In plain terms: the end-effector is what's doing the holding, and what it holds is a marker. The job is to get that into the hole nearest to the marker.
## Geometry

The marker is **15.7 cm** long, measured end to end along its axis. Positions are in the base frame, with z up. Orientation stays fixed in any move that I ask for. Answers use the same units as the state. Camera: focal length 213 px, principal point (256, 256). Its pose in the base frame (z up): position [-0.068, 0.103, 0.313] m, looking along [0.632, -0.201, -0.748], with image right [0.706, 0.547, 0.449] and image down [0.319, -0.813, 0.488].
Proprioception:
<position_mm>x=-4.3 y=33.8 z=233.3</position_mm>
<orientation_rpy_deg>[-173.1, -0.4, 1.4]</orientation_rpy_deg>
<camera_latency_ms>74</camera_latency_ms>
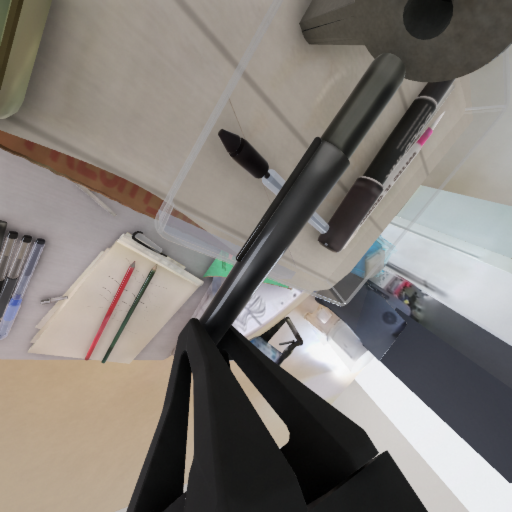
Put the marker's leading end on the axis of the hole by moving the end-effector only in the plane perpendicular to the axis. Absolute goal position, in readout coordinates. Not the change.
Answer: x=-9.0 y=33.8 z=238.8

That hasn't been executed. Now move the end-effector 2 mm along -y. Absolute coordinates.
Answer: x=-4.3 y=31.8 z=233.3
